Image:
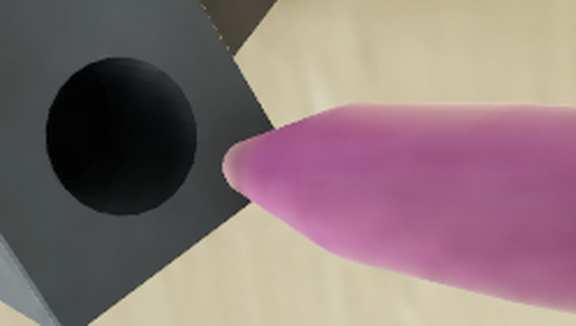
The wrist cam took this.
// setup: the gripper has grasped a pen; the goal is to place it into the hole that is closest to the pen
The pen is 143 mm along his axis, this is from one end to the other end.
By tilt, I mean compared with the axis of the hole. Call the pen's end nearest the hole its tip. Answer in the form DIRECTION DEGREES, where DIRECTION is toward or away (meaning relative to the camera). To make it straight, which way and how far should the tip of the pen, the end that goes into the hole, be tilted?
away 9

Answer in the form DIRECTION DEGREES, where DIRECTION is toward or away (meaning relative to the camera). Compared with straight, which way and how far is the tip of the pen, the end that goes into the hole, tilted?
toward 9

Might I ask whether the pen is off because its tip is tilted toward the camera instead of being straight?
Yes

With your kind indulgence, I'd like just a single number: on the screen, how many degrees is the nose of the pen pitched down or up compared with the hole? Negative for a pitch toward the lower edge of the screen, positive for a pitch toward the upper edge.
-4°

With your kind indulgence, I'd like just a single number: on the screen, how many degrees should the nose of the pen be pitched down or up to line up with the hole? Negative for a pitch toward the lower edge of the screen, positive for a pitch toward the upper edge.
+4°
